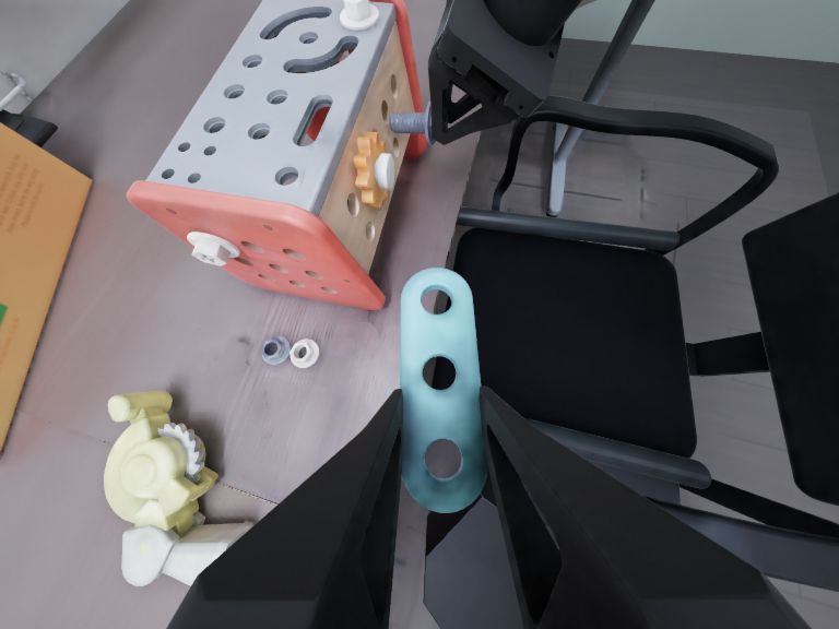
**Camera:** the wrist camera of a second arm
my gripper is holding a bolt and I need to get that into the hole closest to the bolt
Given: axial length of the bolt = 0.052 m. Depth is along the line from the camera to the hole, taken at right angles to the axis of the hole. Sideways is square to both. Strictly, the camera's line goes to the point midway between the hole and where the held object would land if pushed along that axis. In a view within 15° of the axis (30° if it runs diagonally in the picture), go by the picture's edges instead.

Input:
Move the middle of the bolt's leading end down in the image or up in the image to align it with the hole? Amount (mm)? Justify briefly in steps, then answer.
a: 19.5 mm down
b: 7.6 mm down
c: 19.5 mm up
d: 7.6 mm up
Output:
Leading end at [392, 122], hole at [385, 112]
Gap along the axis ≈ 3.3 mm
Pushed straight in, it lands at [389, 122]
Its miss has a component of 10.4 px down in the image
Scale that way ≈ 1.36 px/mm
Offset = 10.4 / 1.36 = 7.6 mm
Answer: d
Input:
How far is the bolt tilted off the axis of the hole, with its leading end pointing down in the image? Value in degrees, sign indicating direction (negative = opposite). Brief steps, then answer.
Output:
Leading end at [392, 122]
50 mm back along its center line: [442, 122]
If it were straight, that would be at [443, 118]
The difference has a component of 3.6 px down in the image
At about 1.4 px/mm, that's 3.6 / 1.4 = 2.6 mm
Its back end leans asin(2.6 / 50) = 3° that way, so its leading end points up in the image
Answer: -3
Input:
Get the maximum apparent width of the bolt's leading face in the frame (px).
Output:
19 px
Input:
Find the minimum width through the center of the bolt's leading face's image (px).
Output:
6 px
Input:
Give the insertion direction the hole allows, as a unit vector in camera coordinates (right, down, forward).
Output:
[-0.96, -0.13, 0.26]
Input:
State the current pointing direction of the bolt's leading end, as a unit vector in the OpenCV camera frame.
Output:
[-0.94, -0.21, 0.28]
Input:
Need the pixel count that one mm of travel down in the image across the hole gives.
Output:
1.4
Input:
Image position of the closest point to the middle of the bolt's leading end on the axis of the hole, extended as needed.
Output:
[388, 112]
